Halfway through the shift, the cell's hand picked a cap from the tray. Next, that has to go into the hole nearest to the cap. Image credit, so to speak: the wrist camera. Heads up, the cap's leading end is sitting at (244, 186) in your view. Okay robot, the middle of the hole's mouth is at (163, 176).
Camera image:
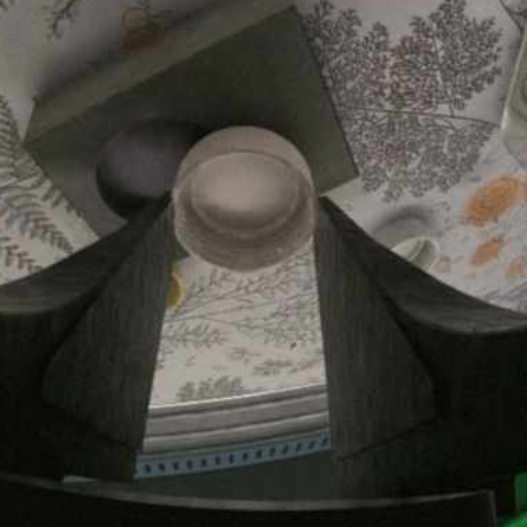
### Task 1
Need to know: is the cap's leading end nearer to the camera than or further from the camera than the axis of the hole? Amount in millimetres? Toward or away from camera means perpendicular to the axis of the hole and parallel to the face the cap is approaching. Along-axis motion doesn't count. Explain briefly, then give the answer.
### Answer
Leading end at (244, 186), hole at (163, 176)
Gap along the axis ≈ 7.4 mm
Pushed straight in, it lands at (239, 171)
Its miss has a component of 12.1 px further from the camera
Scale that way ≈ 2.64 px/mm
Offset = 12.1 / 2.64 = 4.6 mm
=> 4.6 mm further

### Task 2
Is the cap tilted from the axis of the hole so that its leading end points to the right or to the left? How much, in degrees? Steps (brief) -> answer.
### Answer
Leading end at (244, 186)
10 mm back along its center line: (243, 203)
If it were straight, that would be at (251, 207)
The difference has a component of 6.9 px to the left
At about 3.55 px/mm, that's 6.9 / 3.55 = 1.9 mm
Its rear end leans asin(1.9 / 10) = 11° that way, so its leading end points to the right
=> 11 degrees right

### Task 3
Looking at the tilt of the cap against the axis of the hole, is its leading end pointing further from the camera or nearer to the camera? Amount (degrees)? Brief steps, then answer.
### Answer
If it were straight, the cap would be seen about 39° from end-on
It's seen about 29° from end-on
Its rear end leans 39 - 29 = 10° nearer to the camera, so its leading end points further from the camera
=> 10 degrees further
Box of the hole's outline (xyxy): [95, 117, 229, 227]
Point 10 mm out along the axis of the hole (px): (165, 197)
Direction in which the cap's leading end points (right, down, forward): [0.04, -0.45, 0.89]
